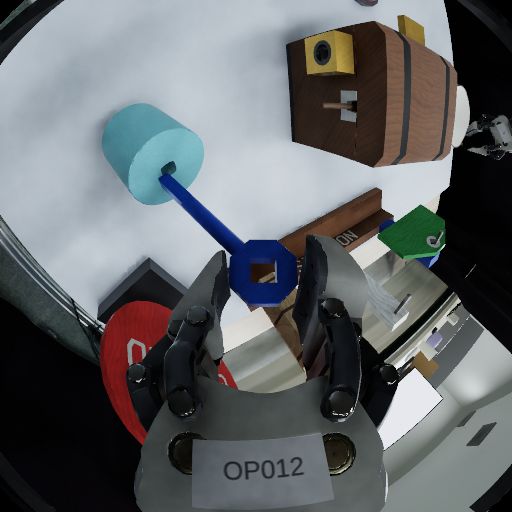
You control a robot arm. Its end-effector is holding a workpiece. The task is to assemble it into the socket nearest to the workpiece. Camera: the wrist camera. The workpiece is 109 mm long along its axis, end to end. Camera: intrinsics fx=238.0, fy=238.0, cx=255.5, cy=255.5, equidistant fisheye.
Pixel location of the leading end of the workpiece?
(162, 178)
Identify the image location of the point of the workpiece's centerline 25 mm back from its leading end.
(183, 198)
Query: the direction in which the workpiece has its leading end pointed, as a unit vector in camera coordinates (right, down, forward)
[-0.71, -0.65, 0.26]
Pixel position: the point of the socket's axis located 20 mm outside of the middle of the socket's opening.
(184, 184)
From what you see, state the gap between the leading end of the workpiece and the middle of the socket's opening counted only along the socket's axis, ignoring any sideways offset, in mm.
2.5
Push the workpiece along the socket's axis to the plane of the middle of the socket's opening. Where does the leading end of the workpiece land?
(161, 176)
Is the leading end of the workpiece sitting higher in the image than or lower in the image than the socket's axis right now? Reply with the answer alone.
Lower
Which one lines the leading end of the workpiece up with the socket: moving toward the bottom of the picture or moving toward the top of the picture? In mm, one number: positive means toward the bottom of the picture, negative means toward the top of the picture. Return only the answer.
-7.1
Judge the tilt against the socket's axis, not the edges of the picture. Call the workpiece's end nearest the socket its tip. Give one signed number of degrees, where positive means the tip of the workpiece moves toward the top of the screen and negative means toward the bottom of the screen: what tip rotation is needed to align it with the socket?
2
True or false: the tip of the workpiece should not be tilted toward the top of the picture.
False
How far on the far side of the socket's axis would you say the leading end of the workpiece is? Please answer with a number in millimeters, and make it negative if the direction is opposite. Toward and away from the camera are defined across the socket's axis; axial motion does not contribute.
-0.4
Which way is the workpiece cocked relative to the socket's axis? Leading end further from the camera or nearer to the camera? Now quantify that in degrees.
1° nearer
